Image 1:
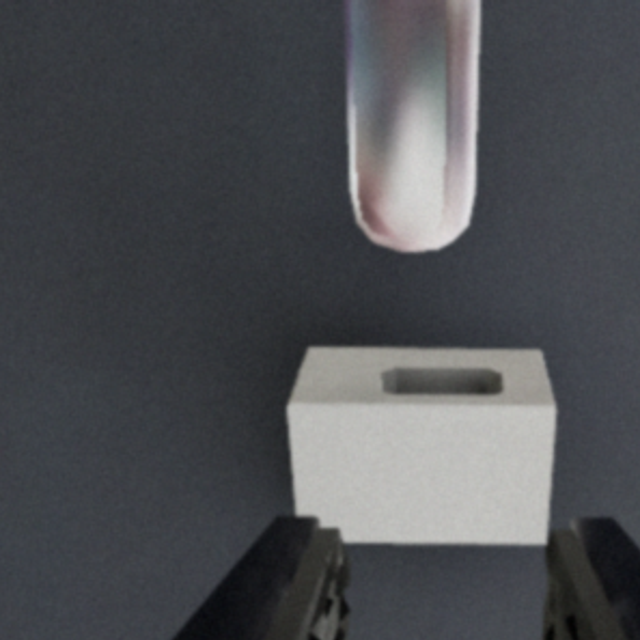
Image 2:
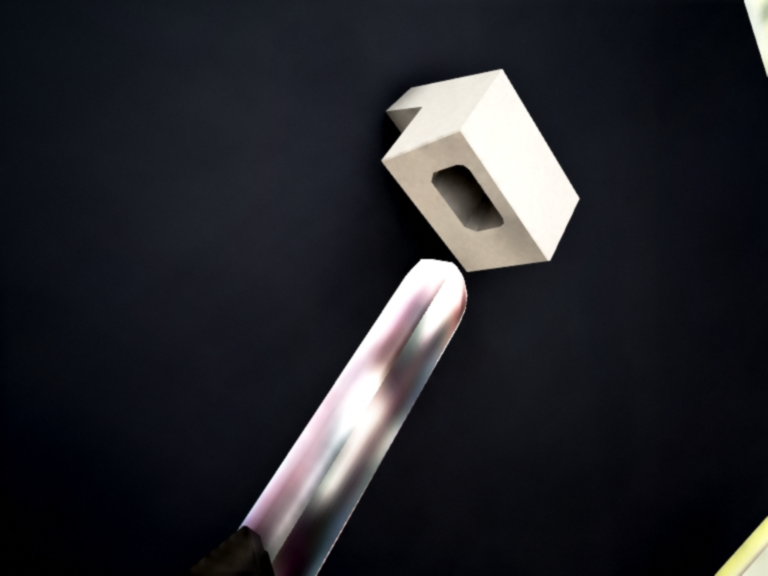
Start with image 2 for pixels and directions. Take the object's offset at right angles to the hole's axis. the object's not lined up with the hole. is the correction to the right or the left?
to the left

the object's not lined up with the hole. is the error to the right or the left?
to the right

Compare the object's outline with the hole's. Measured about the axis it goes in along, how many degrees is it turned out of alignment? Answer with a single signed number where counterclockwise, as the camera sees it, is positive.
-20 degrees
